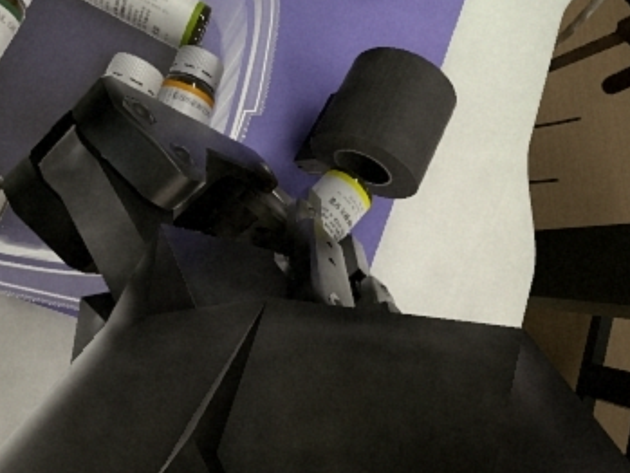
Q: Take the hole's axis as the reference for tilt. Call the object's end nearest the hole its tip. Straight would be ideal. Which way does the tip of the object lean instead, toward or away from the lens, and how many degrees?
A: Away from the lens, 8°

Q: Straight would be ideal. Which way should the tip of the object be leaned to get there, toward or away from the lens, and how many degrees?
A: Toward the lens, 8°

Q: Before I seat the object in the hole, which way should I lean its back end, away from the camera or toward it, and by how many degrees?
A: Away from the camera, by 8 degrees.

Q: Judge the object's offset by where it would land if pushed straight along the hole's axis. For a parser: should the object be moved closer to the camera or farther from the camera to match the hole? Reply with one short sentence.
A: It should be moved closer to the camera.

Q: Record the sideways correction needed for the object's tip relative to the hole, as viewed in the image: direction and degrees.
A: Left, 13°
